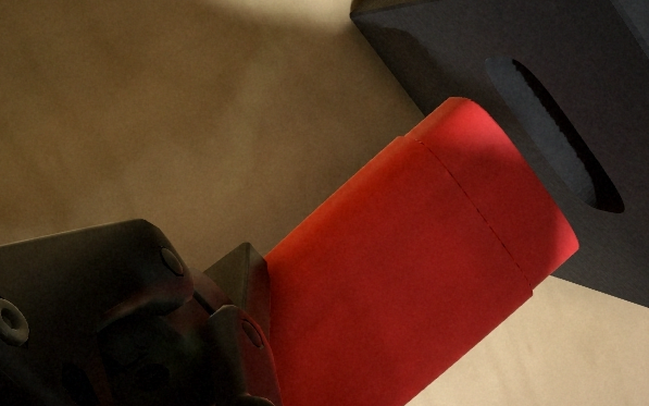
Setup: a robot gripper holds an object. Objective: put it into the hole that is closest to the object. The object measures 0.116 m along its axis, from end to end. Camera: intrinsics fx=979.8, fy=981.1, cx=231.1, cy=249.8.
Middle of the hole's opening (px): [554, 136]
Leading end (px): [515, 172]
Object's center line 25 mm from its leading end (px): [423, 253]
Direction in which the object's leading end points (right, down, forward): [0.76, -0.65, 0.05]
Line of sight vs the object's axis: 72°
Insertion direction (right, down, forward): [0.73, -0.67, 0.07]
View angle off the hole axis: 68°
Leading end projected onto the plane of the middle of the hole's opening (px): [563, 128]
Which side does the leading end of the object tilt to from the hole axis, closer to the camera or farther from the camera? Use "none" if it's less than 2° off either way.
none
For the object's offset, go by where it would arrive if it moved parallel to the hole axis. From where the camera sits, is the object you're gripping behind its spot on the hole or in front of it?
In front
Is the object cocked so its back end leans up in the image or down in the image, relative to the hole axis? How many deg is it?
2° up
